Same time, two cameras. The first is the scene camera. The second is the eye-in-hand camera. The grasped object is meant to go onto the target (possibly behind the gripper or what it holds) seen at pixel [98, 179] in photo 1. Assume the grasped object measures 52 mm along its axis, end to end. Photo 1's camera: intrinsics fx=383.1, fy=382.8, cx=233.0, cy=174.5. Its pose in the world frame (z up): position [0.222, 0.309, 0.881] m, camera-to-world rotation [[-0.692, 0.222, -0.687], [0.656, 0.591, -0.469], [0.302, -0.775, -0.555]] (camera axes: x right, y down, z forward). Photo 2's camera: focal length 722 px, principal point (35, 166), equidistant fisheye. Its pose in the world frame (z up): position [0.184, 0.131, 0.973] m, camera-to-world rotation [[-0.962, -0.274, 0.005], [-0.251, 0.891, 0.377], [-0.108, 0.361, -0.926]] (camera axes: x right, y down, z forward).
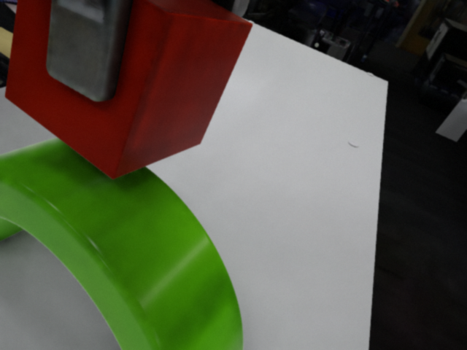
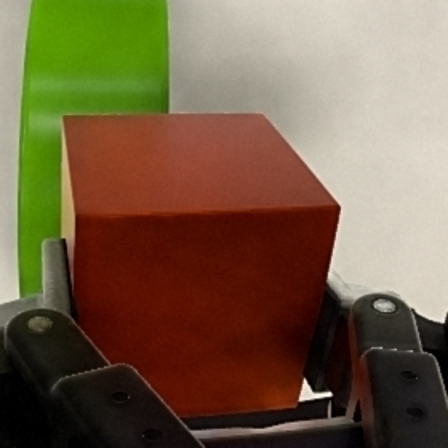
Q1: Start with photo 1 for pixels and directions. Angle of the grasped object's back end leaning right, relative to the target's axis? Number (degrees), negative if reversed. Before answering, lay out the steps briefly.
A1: Leading end at (112, 123)
30 mm back along its center line: (134, 47)
If it were straight, that would be at (124, 46)
The difference has a component of 10.5 px right
At about 3.16 px/mm, that's 10.5 / 3.16 = 3.3 mm
Its back end leans asin(3.3 / 30) = 6° that way, so its leading end points left
Final answer: 6

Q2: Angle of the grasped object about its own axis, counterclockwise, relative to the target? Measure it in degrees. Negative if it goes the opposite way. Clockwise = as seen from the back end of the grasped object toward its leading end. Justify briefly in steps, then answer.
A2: Across its leading end, its midline runs from (65, 90) to (163, 159)
Matched to the target, that would run from (66, 90) to (162, 160)
So it's rolled about 1° counterclockwise
Final answer: 1

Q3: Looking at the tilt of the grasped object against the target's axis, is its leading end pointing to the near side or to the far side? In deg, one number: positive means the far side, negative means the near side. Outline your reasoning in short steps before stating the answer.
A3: Leading end at (112, 123)
30 mm back along its center line: (134, 47)
If it were straight, that would be at (124, 46)
The difference has a component of 1.8 px to the far side
At about 1.09 px/mm, that's 1.8 / 1.09 = 1.7 mm
Its back end leans asin(1.7 / 30) = 3° that way, so its leading end points to the near side
Final answer: -3

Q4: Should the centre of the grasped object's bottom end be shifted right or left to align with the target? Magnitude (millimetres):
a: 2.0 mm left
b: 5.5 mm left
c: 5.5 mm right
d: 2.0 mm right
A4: a

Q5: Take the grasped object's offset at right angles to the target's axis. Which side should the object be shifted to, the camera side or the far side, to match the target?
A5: The camera side, 22.6 mm.

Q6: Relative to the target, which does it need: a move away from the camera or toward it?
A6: toward
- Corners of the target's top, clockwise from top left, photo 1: (18, 183), (116, 144), (164, 176), (73, 227)
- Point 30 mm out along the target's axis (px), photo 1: (109, 102)
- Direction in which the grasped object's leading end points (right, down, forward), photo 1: [-0.39, 0.79, 0.47]
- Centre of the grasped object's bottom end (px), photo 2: (159, 205)
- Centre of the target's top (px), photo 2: (89, 234)
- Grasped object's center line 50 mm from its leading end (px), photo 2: (199, 319)
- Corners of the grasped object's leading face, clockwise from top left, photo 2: (60, 114), (263, 112), (242, 283), (61, 290)
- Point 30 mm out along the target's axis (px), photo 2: (84, 289)
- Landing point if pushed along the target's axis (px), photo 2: (157, 191)
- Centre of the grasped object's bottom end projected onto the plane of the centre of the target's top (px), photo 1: (109, 143)

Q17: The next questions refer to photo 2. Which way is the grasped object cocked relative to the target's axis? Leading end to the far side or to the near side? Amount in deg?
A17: Near side, 3°
